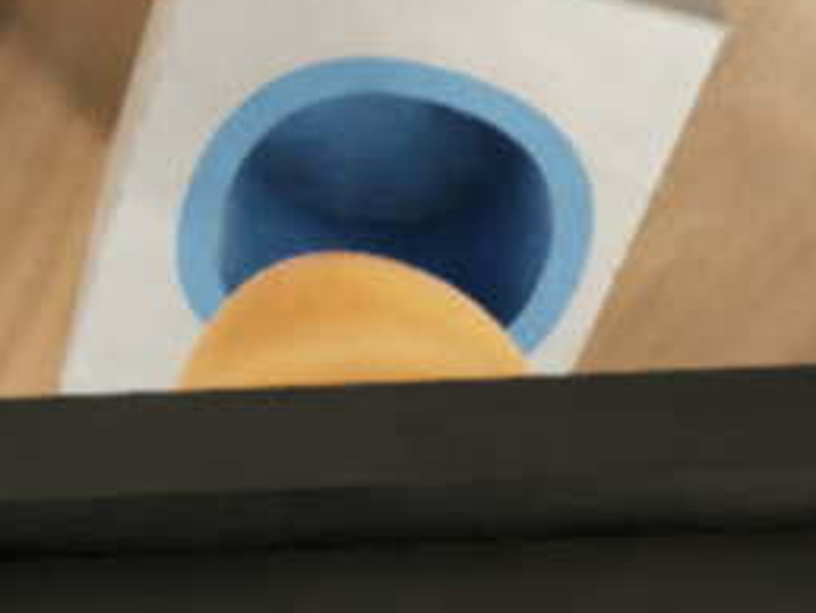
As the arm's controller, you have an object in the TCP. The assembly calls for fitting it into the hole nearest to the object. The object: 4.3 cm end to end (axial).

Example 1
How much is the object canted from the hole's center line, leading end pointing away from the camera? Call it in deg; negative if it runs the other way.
+13
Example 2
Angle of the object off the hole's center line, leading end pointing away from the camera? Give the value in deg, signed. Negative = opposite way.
+13
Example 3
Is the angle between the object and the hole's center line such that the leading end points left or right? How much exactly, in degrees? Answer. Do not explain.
0°
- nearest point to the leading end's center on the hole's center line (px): (389, 421)
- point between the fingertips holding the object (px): (337, 424)
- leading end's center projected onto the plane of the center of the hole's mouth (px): (350, 235)
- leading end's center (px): (350, 419)
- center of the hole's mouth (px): (383, 236)
